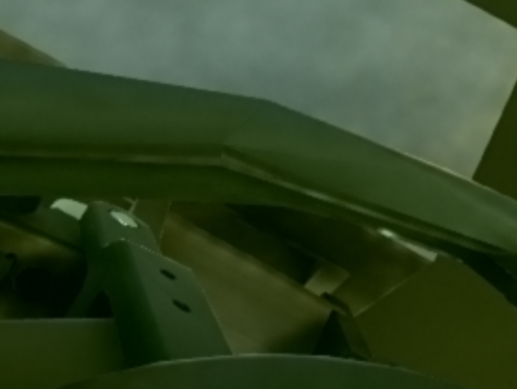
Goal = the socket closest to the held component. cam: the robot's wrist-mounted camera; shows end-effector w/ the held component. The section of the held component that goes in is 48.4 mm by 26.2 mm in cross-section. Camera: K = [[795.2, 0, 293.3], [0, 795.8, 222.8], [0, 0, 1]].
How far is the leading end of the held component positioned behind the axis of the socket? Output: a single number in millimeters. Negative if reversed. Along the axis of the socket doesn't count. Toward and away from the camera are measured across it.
-17.8
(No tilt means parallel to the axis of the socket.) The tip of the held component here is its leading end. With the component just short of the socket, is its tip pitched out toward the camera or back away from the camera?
Back away from the camera
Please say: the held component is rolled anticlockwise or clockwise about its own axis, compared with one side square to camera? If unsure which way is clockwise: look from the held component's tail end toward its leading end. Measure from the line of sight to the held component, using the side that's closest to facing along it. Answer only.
Clockwise
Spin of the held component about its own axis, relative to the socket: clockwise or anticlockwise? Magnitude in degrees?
10.6° clockwise
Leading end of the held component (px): (240, 267)
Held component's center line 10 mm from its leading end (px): (219, 306)
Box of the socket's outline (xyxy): [115, 151, 323, 289]
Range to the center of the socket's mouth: 19.7 cm
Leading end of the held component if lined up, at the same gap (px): (195, 262)
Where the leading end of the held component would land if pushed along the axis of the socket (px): (261, 228)
